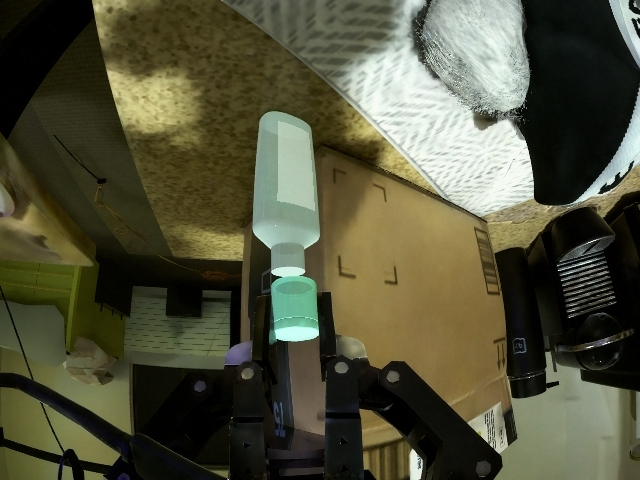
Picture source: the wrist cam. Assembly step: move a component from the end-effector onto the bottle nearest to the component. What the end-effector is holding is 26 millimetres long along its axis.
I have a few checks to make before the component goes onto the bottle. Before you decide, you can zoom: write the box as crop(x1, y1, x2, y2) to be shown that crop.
crop(240, 240, 370, 370)
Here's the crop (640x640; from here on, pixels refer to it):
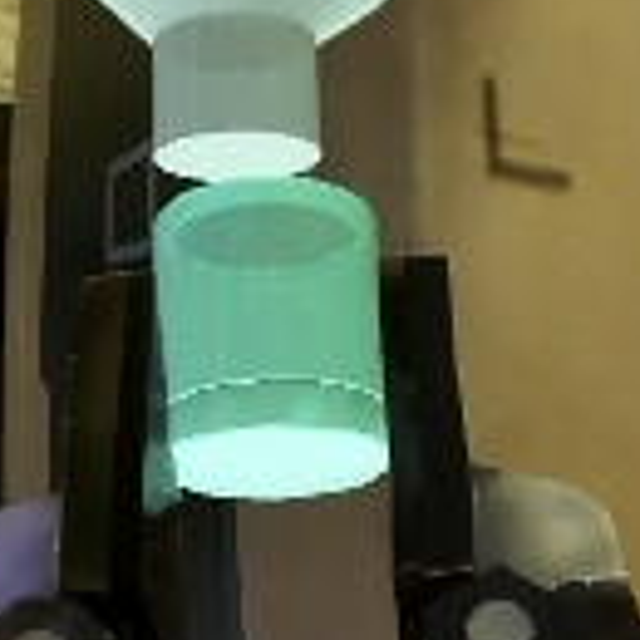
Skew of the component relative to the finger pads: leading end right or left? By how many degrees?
0 degrees
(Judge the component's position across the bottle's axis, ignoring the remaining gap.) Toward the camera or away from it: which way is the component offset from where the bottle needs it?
Toward
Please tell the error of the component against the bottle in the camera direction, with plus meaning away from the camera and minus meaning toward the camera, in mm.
-3.5 mm
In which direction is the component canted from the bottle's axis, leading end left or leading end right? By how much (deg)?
0 degrees
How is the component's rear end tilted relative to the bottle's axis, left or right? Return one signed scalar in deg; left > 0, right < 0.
0
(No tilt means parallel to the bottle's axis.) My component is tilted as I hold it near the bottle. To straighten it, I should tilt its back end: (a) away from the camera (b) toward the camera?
a
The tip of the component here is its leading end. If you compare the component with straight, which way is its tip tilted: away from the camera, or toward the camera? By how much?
Away from the camera, 12 degrees
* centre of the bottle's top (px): (237, 157)
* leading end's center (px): (264, 226)
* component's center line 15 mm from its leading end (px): (270, 364)
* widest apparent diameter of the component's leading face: 221 px
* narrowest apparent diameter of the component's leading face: 98 px
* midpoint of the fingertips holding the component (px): (271, 331)
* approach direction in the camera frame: [-0.06, -0.92, 0.39]
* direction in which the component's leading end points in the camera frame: [-0.08, -0.82, 0.57]
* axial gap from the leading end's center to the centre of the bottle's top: 8.4 mm
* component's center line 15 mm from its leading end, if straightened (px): (270, 372)
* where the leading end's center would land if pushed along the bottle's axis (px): (262, 147)
